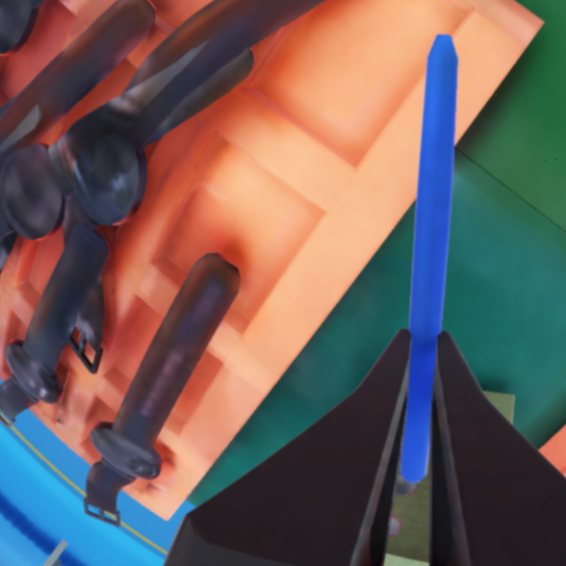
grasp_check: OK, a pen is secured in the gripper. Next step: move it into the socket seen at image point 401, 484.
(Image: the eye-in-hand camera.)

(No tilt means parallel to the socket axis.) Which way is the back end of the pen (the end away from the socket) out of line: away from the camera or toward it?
Toward it
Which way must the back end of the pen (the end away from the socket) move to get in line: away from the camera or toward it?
Away from the camera
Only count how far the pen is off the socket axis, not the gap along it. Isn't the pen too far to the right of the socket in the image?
Yes
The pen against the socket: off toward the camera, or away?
toward the camera
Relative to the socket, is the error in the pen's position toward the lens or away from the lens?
Toward the lens
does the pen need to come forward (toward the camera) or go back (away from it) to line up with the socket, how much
back, 9 mm
